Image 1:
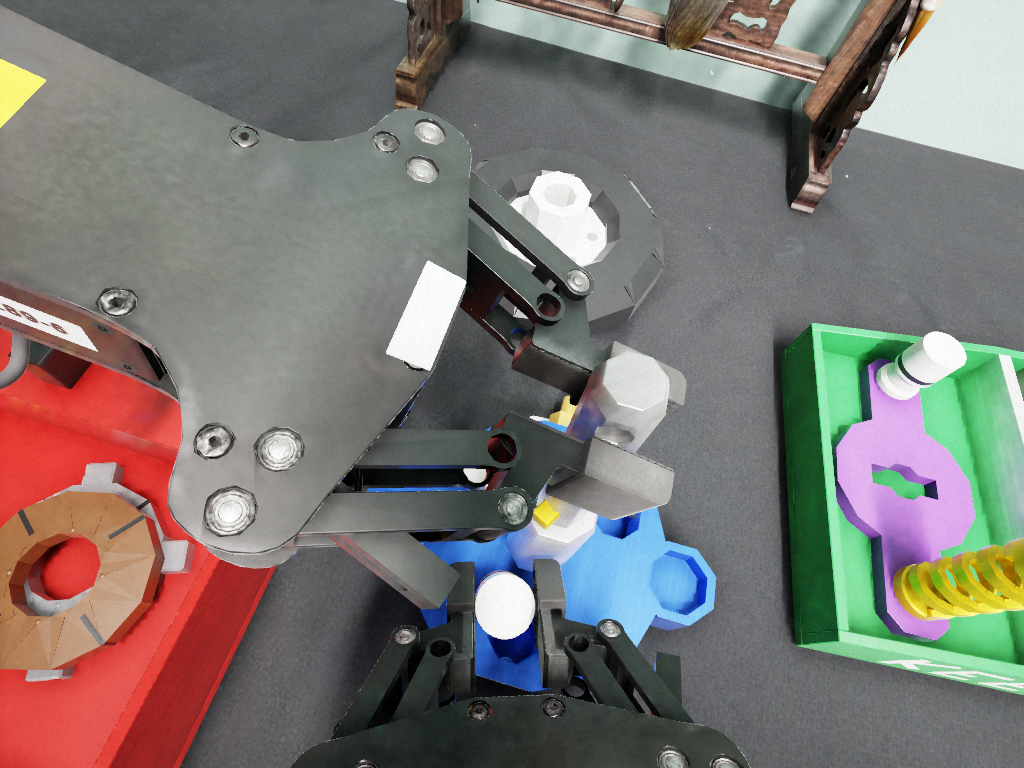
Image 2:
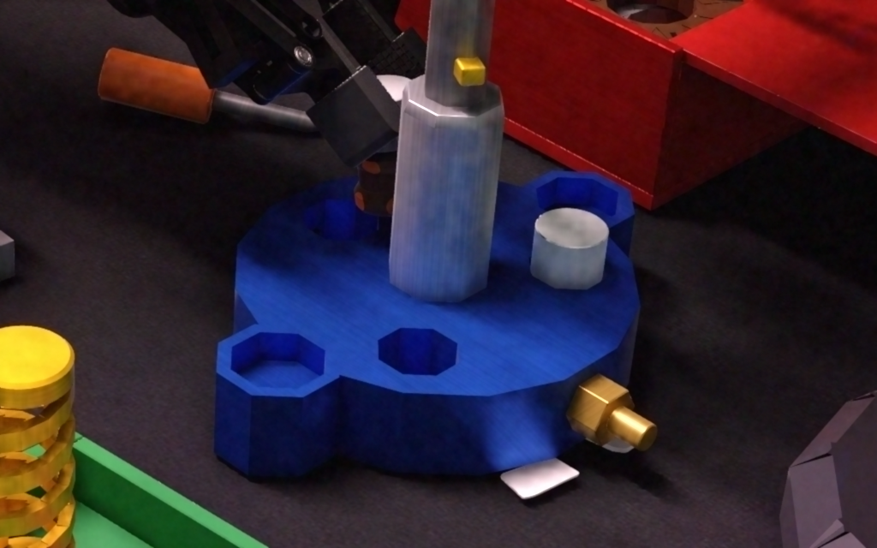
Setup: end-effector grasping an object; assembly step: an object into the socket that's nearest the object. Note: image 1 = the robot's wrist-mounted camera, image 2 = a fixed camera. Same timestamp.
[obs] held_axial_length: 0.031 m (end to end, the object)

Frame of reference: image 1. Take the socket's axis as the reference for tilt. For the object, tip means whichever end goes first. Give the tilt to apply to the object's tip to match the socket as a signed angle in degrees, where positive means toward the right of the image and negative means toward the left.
-2°
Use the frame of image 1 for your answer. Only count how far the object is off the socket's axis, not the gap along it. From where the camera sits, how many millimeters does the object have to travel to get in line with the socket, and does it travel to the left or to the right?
6 mm, to the right
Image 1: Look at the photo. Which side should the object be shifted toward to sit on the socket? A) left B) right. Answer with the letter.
B
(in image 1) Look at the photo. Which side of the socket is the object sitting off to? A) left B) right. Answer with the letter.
A
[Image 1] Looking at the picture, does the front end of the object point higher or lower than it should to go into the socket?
higher
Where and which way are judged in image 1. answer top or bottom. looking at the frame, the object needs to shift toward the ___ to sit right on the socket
bottom
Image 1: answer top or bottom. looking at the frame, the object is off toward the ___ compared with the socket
top
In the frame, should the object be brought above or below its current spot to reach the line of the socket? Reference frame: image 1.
Below
